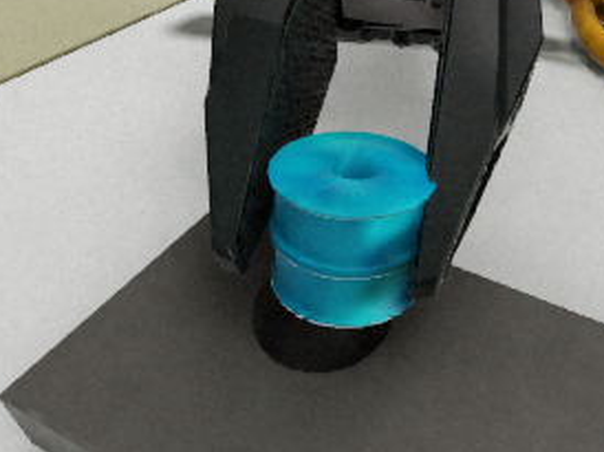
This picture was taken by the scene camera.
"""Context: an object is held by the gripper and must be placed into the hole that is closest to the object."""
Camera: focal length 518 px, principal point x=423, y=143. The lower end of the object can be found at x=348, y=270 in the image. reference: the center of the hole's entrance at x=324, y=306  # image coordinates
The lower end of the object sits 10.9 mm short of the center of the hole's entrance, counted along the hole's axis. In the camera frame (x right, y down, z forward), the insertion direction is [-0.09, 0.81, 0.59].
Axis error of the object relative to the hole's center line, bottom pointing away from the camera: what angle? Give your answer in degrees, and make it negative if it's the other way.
-9
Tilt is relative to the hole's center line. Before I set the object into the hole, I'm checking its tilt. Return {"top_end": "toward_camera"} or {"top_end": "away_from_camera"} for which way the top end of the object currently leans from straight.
{"top_end": "away_from_camera"}
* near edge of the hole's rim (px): x=323, y=373
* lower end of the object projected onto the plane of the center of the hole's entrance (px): x=348, y=318
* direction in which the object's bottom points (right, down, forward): [-0.11, 0.89, 0.44]
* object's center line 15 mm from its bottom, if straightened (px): x=349, y=188
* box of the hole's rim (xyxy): [250, 253, 394, 373]
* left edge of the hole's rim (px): x=251, y=311
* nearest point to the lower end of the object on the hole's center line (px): x=323, y=258
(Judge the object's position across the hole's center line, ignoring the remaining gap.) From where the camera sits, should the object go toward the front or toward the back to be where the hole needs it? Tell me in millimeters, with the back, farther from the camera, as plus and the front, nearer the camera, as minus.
+2.4 mm
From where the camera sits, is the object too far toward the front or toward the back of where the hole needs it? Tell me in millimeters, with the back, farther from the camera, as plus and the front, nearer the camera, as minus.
-2.4 mm
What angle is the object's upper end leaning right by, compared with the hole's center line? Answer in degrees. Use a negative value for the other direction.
2
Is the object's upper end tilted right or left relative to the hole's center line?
right
